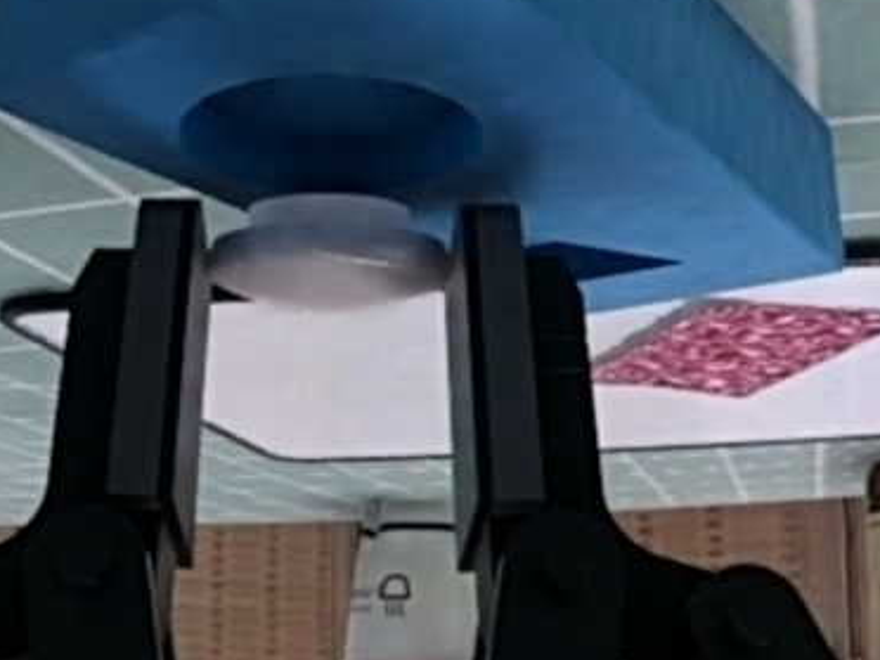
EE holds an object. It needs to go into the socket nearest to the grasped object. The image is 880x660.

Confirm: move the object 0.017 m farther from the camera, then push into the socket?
No. That move goes the wrong way. Swing the object's rear end 7° closer to the camera, pivoting on its leading end. Move the object 0.017 m closer to the camera. Then slide it straight in.
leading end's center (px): (329, 211)
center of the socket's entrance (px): (330, 139)
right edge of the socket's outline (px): (482, 143)
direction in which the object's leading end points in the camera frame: [0.00, -0.99, 0.15]
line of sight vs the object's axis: 78°
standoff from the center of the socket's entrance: 0.002 m
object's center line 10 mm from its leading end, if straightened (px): (327, 292)
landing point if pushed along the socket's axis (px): (329, 192)
